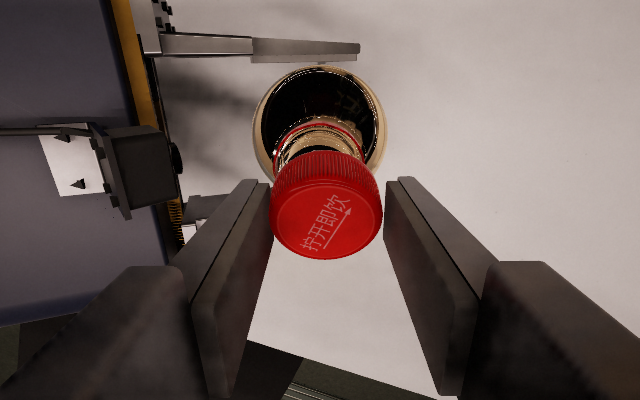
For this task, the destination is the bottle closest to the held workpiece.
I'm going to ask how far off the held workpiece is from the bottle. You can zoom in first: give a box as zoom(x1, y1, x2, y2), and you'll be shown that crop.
zoom(230, 100, 410, 280)
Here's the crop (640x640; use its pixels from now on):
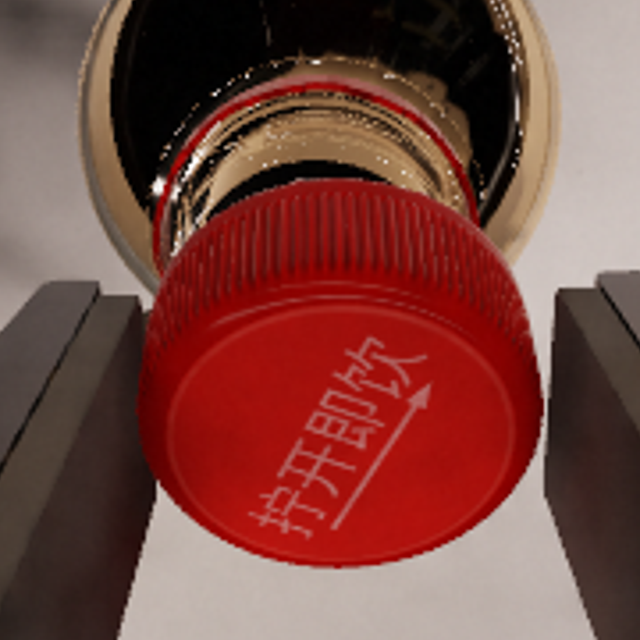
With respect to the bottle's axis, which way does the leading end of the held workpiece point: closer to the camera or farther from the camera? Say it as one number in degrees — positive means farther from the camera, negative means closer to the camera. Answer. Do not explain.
-16
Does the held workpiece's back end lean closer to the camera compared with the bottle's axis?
No
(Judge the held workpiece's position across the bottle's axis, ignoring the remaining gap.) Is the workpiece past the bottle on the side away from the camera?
Yes
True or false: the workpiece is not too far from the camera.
False
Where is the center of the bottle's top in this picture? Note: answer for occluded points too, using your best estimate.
(316, 290)
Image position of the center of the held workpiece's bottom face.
(337, 337)
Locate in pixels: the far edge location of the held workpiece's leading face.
(336, 471)
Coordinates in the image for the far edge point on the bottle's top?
(316, 428)
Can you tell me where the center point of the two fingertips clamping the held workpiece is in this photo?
(348, 394)
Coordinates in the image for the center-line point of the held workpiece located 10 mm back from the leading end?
(339, 421)
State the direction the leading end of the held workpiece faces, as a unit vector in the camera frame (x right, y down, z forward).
[-0.01, -0.62, 0.78]
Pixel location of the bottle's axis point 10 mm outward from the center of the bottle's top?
(315, 336)
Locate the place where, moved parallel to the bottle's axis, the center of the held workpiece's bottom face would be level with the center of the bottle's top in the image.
(337, 318)
